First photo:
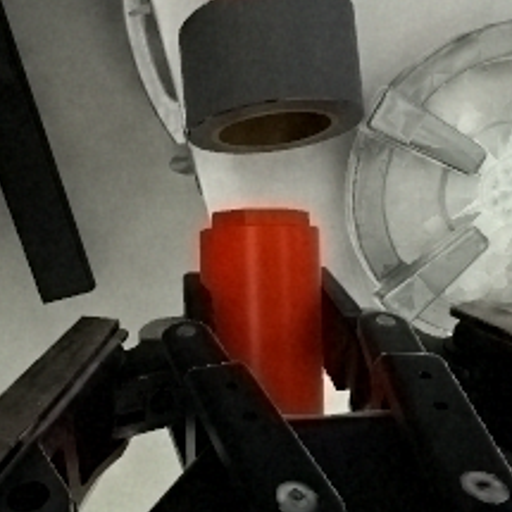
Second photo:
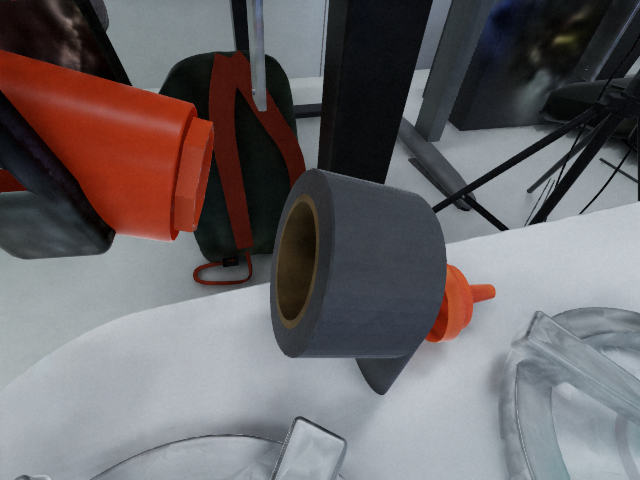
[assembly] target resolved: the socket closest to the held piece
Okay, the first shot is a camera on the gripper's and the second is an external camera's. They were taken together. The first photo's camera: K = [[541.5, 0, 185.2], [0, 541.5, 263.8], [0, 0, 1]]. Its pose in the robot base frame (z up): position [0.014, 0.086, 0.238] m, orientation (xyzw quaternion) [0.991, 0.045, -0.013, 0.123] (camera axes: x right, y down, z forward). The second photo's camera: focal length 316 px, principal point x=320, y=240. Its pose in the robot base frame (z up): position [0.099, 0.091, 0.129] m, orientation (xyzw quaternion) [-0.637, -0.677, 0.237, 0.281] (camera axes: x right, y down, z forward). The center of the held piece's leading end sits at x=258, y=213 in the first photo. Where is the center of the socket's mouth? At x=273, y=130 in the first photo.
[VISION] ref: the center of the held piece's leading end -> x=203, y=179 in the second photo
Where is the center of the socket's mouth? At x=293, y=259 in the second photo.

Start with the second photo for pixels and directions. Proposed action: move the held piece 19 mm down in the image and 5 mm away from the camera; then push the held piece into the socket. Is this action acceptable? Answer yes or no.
No. Swing the held piece's tail end 2° down in the image and 5° towards the camera, pivoting on its leading end. Then make that move, and guide it straight in.
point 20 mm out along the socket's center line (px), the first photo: x=279, y=190
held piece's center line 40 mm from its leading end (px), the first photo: x=259, y=348
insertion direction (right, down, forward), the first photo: [-0.09, -0.99, 0.05]
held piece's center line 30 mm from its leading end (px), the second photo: x=70, y=149
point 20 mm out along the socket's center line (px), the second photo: x=228, y=251
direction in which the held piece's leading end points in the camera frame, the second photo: [0.94, 0.18, 0.29]
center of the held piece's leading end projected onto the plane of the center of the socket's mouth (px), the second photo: x=308, y=200
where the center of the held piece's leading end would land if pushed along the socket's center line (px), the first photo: x=249, y=117
